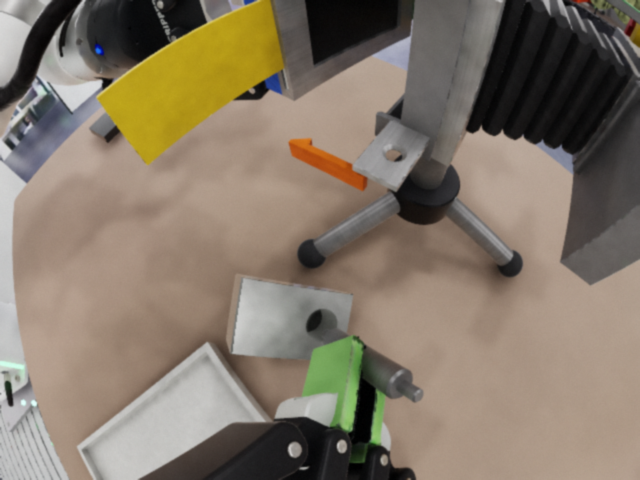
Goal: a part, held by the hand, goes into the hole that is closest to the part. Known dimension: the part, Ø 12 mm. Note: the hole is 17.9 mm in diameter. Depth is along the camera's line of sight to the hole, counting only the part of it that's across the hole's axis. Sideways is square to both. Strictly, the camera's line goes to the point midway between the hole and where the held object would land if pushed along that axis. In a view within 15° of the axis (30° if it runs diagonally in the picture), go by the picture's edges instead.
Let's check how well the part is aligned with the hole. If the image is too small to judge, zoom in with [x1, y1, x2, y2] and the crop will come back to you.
[300, 270, 400, 370]
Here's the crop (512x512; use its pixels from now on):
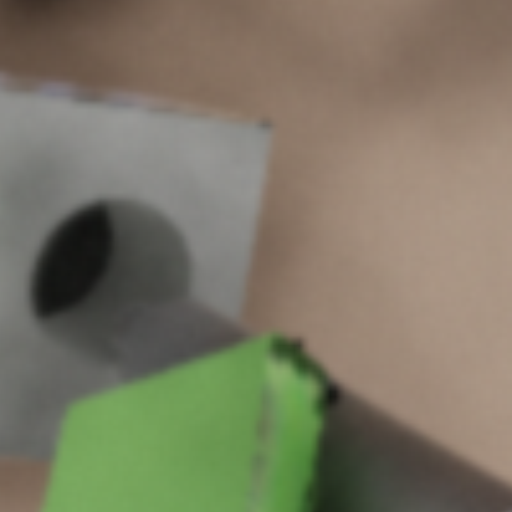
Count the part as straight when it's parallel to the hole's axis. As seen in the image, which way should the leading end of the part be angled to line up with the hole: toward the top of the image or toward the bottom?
bottom
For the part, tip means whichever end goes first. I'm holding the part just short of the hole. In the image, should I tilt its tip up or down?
Down
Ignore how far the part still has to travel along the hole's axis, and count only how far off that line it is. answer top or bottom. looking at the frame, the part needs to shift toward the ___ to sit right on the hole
top
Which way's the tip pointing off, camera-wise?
Toward the camera.
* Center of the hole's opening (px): (113, 283)
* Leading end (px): (130, 323)
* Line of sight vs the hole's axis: 27°
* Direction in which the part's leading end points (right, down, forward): [-0.42, -0.04, 0.91]
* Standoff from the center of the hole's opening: 5 mm
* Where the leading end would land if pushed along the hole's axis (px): (110, 312)
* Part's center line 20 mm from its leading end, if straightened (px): (223, 378)
